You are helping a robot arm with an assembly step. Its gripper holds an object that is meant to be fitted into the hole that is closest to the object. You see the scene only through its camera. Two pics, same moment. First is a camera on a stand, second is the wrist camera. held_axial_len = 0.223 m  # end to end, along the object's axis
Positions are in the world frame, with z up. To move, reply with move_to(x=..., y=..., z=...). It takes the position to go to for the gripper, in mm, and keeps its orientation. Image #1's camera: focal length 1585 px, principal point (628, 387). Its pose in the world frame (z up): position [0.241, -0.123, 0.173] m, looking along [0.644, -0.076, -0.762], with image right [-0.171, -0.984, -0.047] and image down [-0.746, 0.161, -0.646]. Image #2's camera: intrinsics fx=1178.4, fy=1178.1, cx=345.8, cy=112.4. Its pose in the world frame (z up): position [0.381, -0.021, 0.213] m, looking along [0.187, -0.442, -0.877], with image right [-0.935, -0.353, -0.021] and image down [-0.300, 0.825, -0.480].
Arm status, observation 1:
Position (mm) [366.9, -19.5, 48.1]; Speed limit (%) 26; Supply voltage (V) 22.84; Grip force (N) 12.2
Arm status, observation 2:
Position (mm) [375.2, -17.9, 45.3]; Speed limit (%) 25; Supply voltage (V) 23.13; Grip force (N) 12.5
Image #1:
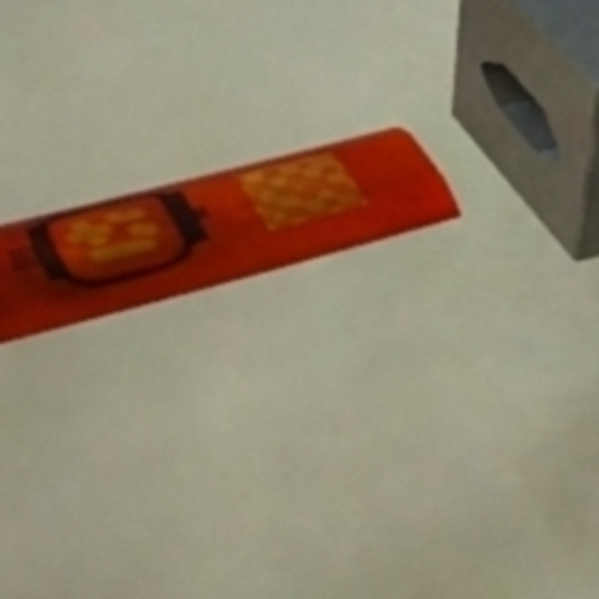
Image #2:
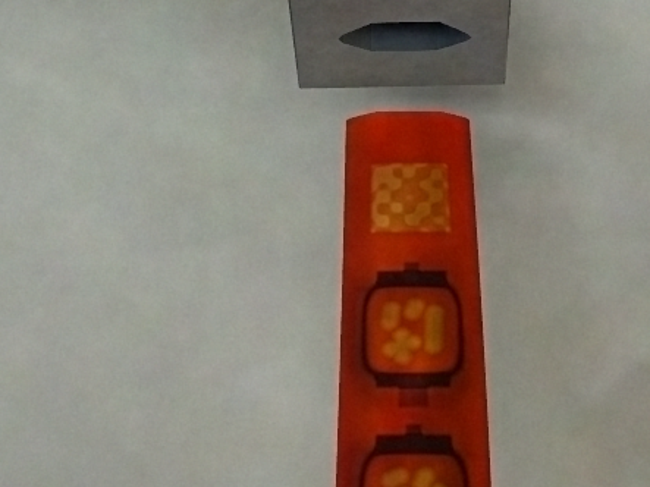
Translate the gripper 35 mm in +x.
move_to(x=410.2, y=-17.9, z=45.3)
